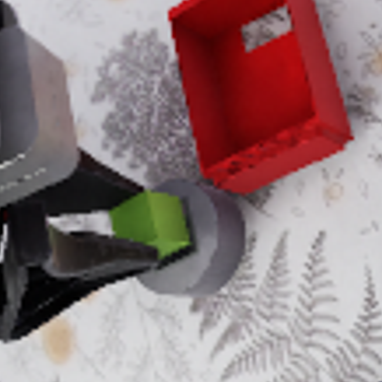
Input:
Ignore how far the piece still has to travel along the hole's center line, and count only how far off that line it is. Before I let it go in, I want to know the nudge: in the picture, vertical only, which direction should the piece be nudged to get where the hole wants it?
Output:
Down
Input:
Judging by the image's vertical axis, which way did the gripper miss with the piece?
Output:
Up
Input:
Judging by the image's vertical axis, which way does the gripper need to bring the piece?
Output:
Down
